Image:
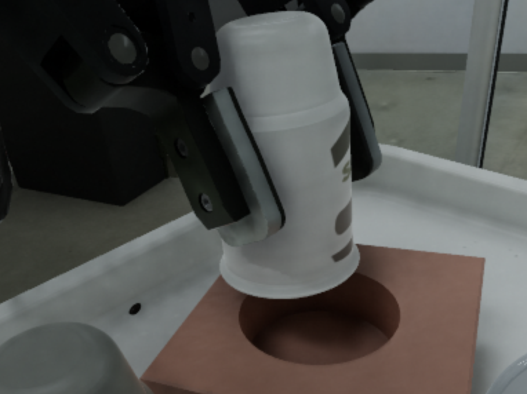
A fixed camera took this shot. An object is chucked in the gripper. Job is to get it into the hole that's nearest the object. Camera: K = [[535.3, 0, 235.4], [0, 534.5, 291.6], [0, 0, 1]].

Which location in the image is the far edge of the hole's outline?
[314, 267]
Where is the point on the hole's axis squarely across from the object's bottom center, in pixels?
[316, 288]
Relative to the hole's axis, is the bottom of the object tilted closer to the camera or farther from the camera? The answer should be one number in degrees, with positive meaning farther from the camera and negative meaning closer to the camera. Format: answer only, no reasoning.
-1
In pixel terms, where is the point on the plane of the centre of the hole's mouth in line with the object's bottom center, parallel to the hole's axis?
[290, 285]
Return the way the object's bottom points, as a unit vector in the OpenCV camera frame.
[0.13, 0.83, 0.55]
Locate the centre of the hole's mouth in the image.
[317, 310]
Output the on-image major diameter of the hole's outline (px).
161 px
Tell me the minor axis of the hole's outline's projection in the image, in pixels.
97 px
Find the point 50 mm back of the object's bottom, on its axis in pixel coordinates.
[274, 107]
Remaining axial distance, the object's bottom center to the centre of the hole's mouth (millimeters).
8.5 mm
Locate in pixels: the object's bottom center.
[289, 263]
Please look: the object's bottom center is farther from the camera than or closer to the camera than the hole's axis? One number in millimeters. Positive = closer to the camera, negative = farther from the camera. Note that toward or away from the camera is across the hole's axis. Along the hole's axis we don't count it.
-14.4
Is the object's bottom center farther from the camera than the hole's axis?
Yes
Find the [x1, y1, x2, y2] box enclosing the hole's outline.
[239, 267, 399, 365]
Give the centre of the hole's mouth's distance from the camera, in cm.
16.8 cm
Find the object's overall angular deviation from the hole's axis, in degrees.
2°
